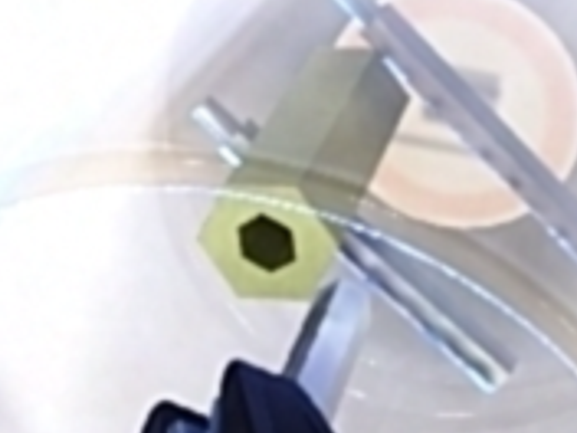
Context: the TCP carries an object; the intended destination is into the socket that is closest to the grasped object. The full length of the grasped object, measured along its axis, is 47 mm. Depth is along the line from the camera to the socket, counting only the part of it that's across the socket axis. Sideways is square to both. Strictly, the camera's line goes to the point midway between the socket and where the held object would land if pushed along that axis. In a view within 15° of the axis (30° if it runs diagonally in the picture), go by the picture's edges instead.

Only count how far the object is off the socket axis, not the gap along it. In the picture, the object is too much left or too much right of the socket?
Too much right
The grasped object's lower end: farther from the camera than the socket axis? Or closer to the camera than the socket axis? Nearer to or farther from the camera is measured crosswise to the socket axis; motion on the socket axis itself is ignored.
Closer
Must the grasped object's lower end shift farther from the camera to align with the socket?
Yes
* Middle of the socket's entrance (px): x=266, y=243
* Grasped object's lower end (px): x=344, y=304
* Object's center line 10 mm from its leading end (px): x=319, y=367
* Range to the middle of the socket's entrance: 16.8 cm
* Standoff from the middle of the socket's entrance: 10.8 mm
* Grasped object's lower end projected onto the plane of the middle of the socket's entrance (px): x=371, y=245
